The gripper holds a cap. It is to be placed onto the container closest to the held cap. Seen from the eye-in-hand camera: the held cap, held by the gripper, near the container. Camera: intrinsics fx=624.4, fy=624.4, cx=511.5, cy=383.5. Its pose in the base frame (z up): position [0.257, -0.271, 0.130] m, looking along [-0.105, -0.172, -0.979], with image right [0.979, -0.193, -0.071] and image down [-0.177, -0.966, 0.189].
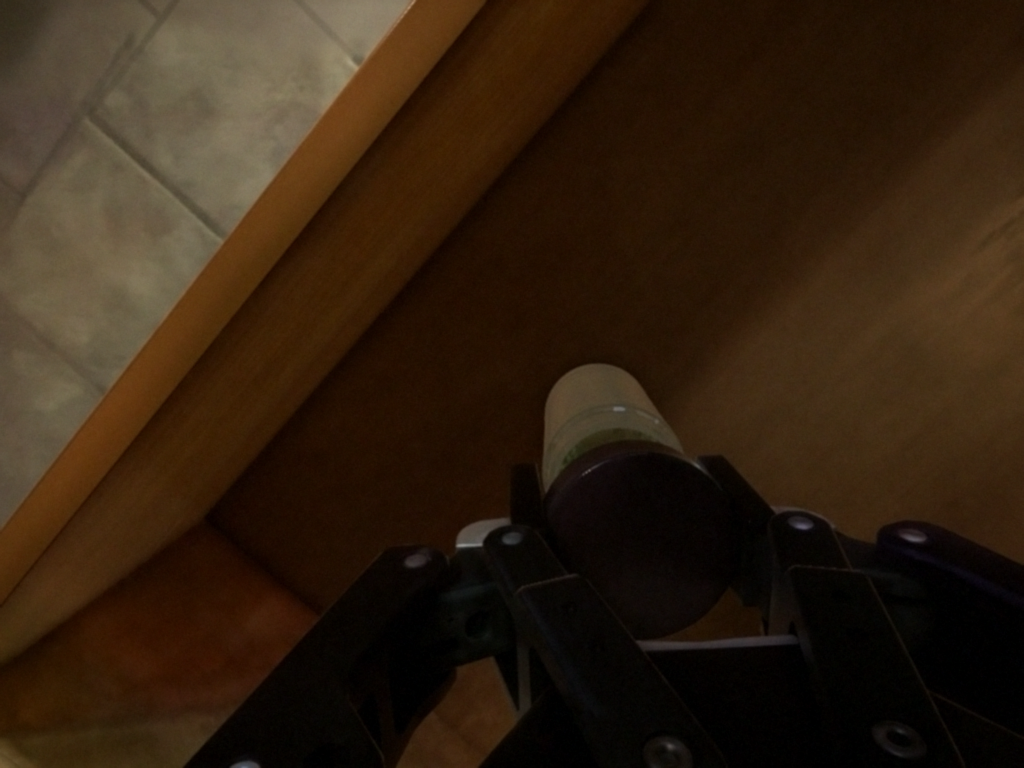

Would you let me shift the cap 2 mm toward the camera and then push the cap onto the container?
No. Tilt the cap's tail end 5° left, pivoting on its leading end. Then make that move, and guide it straight on.
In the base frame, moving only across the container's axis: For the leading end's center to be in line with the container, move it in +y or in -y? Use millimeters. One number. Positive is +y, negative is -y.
2
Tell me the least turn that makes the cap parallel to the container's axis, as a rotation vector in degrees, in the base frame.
[1, -5, 0]
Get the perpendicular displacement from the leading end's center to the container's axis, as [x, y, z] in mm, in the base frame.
[-0.3, 1.9, 0.0]
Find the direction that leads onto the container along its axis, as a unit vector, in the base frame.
[0.00, 0.00, -1.00]
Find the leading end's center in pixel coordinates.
[629, 529]
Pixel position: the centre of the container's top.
[618, 488]
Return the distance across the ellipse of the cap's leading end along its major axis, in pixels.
186
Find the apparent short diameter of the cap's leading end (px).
174
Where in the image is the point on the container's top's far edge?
[635, 552]
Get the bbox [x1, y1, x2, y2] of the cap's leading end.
[537, 439, 722, 615]
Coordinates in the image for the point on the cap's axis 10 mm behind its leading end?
[638, 546]
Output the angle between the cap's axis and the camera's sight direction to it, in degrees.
24
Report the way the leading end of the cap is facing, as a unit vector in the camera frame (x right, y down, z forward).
[-0.02, -0.15, 0.99]
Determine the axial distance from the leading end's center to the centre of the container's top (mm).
22
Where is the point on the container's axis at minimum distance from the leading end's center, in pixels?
[627, 521]
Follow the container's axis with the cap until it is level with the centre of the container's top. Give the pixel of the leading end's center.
[620, 495]
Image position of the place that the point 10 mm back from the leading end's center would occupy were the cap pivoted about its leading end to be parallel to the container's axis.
[635, 548]
